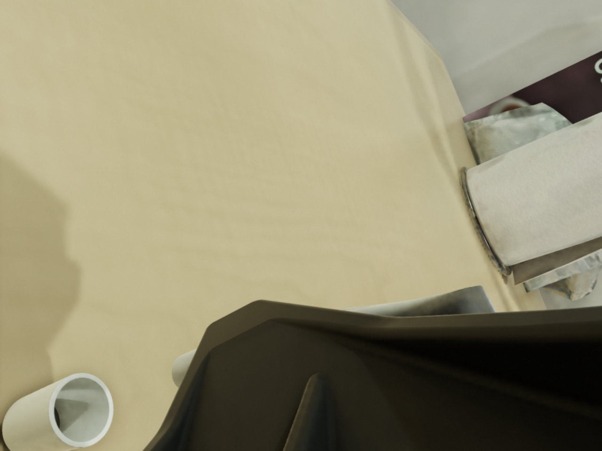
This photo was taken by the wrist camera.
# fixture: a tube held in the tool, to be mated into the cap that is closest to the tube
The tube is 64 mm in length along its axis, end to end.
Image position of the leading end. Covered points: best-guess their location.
[182, 372]
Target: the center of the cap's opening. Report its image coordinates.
[83, 409]
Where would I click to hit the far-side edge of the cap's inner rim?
[108, 400]
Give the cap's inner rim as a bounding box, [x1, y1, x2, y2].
[54, 377, 109, 441]
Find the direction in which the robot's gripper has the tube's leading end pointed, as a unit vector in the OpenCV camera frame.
[-0.83, 0.23, 0.50]
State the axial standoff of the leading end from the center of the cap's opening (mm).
22 mm
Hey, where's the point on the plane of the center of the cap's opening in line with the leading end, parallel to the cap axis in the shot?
[111, 395]
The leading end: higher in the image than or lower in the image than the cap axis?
Higher
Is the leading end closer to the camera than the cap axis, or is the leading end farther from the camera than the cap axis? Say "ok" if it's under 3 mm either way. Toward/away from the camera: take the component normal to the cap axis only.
Farther
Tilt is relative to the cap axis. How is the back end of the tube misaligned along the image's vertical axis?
Tilted down
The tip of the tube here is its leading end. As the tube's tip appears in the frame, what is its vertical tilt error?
Tip tilted up
